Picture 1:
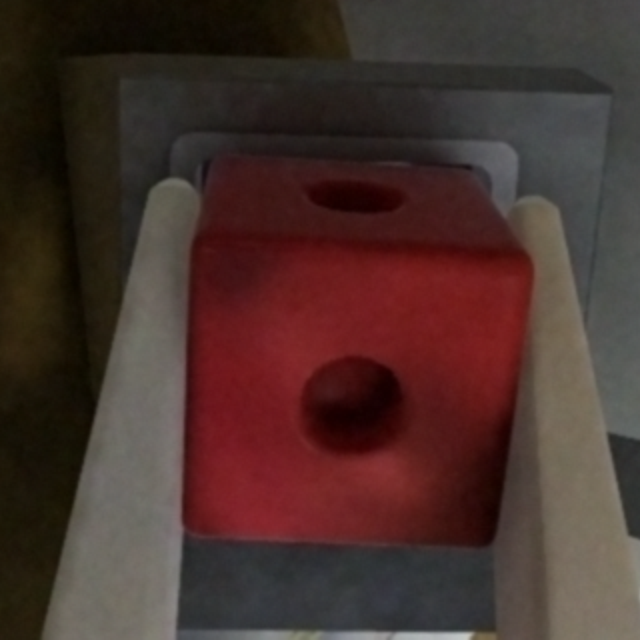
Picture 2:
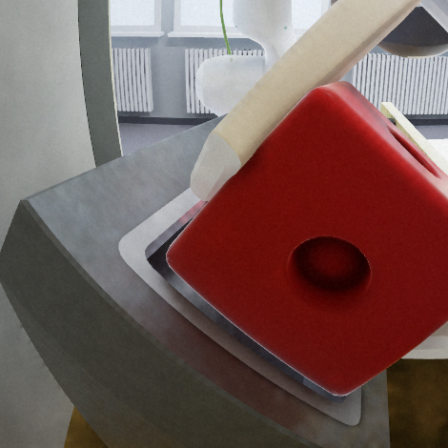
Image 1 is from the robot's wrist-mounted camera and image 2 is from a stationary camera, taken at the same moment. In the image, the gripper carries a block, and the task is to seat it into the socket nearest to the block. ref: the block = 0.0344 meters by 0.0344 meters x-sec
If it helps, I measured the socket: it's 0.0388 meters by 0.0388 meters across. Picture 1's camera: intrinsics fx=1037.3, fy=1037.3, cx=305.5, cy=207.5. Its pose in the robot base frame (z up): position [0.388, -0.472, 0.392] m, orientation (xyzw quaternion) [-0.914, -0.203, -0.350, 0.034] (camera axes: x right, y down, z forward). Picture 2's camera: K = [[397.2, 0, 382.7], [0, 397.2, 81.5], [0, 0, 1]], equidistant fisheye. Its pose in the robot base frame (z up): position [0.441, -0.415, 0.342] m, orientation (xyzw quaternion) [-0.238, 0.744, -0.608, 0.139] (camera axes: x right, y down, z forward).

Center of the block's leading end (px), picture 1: (334, 282)
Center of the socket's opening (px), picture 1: (338, 301)
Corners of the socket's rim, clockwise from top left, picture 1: (195, 156), (494, 165), (469, 432), (192, 427)
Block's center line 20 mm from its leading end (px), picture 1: (343, 346)
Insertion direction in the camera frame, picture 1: [-0.03, -0.28, 0.96]
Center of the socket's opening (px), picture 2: (272, 277)
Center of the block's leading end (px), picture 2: (274, 286)
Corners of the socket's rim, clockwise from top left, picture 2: (138, 253), (228, 176), (354, 285), (345, 408)
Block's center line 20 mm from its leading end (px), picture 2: (351, 214)
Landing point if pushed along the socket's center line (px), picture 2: (271, 289)
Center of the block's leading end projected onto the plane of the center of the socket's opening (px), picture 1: (334, 279)

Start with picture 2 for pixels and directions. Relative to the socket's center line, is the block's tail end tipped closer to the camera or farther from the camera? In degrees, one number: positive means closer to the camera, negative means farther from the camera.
-1.2

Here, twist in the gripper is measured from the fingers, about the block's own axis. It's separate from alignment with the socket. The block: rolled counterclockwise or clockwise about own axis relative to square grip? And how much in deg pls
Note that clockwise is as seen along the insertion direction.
0.8° clockwise

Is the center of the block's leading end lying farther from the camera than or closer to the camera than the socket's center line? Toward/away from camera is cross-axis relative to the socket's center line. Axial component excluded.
Closer

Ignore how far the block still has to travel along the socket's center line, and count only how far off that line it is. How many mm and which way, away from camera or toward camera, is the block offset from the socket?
3 mm toward the camera.

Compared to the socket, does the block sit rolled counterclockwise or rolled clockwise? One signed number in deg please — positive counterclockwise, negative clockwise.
-1.7

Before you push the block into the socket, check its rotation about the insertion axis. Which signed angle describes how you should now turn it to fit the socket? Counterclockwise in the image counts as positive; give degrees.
+1.7°

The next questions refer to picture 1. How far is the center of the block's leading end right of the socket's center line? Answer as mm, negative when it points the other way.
0

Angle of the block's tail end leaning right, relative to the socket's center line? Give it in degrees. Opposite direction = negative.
-0.6

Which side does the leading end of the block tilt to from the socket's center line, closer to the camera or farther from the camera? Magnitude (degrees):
1.0° closer

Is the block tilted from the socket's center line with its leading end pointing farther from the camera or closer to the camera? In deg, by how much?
1.0° closer
